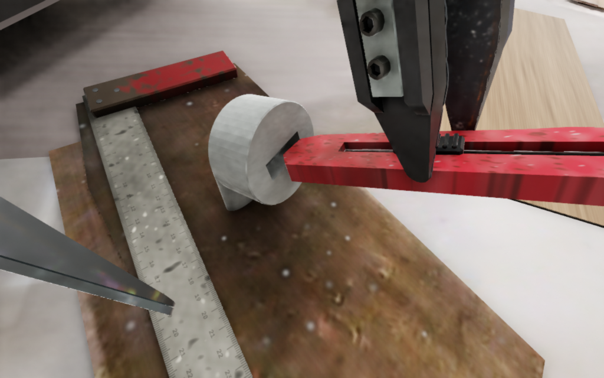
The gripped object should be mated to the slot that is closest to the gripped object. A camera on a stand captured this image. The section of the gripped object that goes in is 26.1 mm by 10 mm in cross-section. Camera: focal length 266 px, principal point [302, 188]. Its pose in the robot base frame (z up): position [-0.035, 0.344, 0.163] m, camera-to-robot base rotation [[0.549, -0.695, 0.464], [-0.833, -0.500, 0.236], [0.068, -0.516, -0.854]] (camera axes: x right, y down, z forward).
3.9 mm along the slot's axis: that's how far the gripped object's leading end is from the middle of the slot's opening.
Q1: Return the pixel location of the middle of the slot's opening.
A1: [285, 155]
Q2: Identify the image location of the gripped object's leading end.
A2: [290, 157]
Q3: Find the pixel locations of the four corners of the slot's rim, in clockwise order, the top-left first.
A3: [297, 131], [302, 147], [272, 181], [265, 165]
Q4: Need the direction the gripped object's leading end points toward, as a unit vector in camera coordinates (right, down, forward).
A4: [-0.85, -0.09, 0.52]
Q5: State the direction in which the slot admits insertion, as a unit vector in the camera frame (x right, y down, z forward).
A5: [-0.81, -0.30, 0.51]
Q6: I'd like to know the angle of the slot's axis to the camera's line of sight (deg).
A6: 54
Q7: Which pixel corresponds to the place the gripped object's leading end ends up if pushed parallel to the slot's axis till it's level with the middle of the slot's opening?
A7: [285, 155]
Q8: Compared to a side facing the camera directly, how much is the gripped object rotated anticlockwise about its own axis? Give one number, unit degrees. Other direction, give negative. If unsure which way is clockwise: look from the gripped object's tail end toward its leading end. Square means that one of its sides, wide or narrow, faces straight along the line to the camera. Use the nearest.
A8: 35
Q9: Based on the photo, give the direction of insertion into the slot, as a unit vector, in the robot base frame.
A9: [0.00, 0.94, -0.33]
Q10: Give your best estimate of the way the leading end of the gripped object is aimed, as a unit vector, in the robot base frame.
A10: [-0.16, 0.88, -0.46]
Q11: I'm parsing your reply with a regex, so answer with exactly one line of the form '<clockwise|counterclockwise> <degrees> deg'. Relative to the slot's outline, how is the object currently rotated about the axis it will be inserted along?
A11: clockwise 8 deg
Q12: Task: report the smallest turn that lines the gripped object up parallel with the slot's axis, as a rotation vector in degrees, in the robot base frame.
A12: [8, -3, -9]
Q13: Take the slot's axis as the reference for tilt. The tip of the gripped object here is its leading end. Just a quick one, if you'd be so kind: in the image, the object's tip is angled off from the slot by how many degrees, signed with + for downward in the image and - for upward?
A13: +12°
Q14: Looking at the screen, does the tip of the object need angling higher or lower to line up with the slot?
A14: Higher
